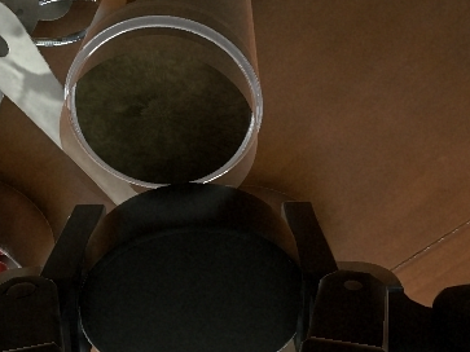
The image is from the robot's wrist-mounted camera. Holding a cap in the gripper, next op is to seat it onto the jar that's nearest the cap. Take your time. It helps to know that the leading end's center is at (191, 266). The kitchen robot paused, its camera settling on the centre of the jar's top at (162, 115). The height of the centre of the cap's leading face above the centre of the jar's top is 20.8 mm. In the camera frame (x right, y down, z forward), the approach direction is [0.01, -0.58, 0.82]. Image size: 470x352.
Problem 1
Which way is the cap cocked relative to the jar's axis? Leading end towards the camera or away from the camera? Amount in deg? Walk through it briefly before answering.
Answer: Leading end at (191, 266)
10 mm back along its center line: (193, 303)
If it were straight, that would be at (189, 303)
The difference has a component of 0.7 px towards the camera
At about 3.47 px/mm, that's 0.7 / 3.47 = 0.2 mm
Its rear end leans asin(0.2 / 10) = 1° that way, so its leading end points away from the camera
So: away, 1°
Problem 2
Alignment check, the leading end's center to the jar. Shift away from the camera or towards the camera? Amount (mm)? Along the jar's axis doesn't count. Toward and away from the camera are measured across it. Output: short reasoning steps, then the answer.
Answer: Leading end at (191, 266), jar at (162, 115)
Gap along the axis ≈ 20.8 mm
Pushed straight on, it lands at (195, 204)
Its miss has a component of 84.2 px away from the camera
Scale that way ≈ 3.59 px/mm
Offset = 84.2 / 3.59 = 23.5 mm
So: towards, 23.5 mm
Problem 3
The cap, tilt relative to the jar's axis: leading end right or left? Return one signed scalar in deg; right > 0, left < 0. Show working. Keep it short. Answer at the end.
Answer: Leading end at (191, 266)
10 mm back along its center line: (193, 303)
If it were straight, that would be at (189, 303)
The difference has a component of 4.0 px right
At about 5.09 px/mm, that's 4.0 / 5.09 = 0.8 mm
Its rear end leans asin(0.8 / 10) = 5° that way, so its leading end points left
So: -5
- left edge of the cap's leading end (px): (83, 263)
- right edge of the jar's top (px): (248, 125)
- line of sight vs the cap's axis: 45°
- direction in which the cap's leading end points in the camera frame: [-0.07, -0.57, 0.82]
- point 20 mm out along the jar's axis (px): (153, 170)
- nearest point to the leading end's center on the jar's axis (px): (153, 173)
